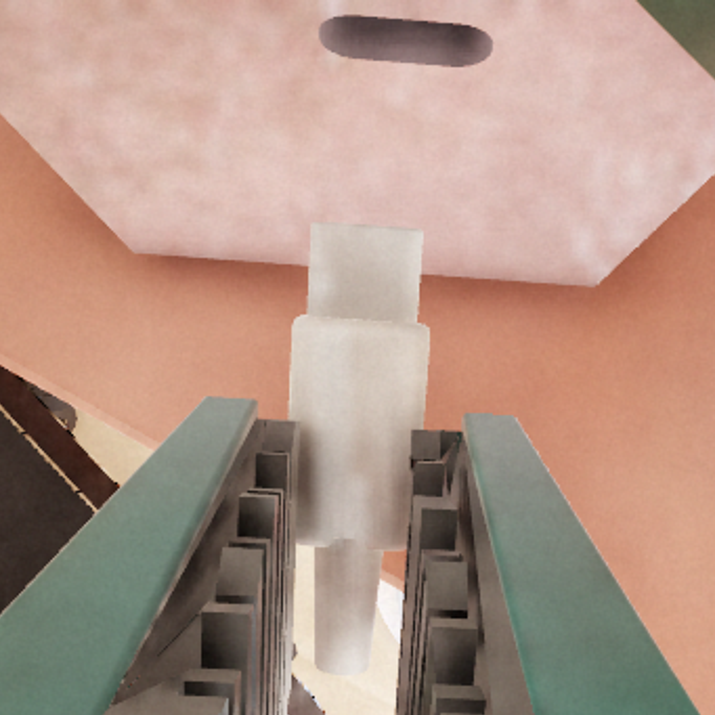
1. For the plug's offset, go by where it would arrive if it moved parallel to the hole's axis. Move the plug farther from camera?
No

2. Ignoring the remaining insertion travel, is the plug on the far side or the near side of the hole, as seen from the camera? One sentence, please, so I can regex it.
It is on the far side.

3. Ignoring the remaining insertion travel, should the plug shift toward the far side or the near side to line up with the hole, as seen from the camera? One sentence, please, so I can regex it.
It should shift toward the near side.

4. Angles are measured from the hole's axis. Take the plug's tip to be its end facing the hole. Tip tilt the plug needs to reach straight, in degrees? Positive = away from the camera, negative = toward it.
+12°

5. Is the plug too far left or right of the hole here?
left
